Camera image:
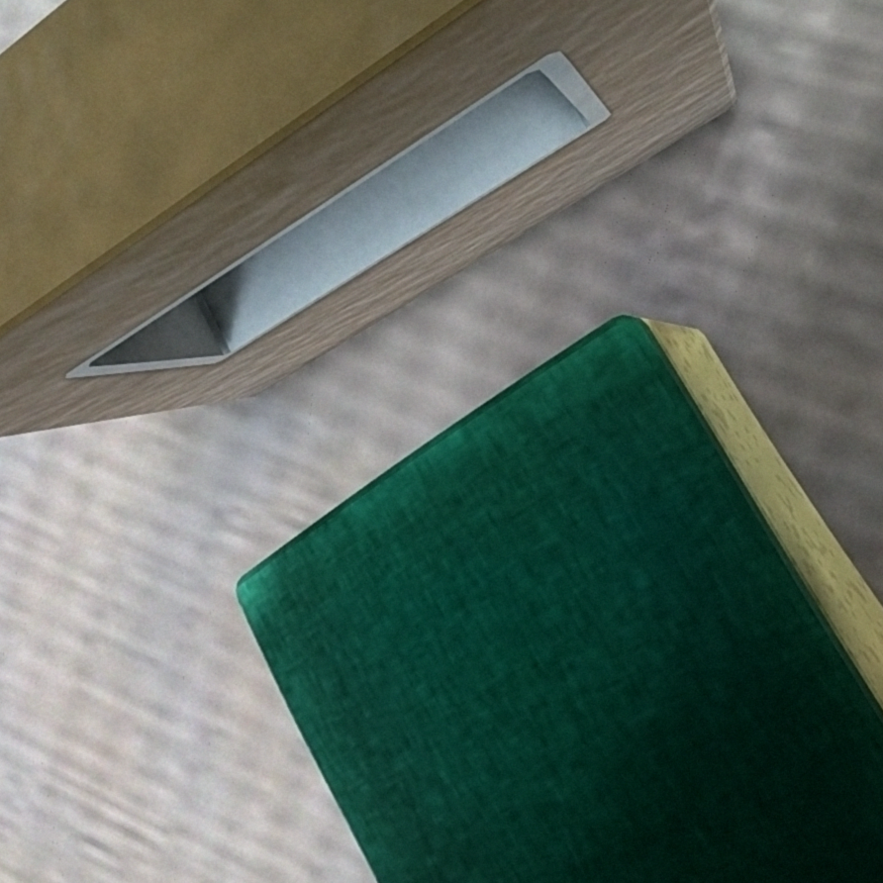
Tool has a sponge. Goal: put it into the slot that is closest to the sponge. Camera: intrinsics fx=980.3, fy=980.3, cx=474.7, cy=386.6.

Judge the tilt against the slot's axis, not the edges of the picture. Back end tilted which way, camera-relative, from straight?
Toward the camera.

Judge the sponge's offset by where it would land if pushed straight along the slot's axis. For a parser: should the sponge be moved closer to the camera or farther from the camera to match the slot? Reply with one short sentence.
It should be moved farther from the camera.
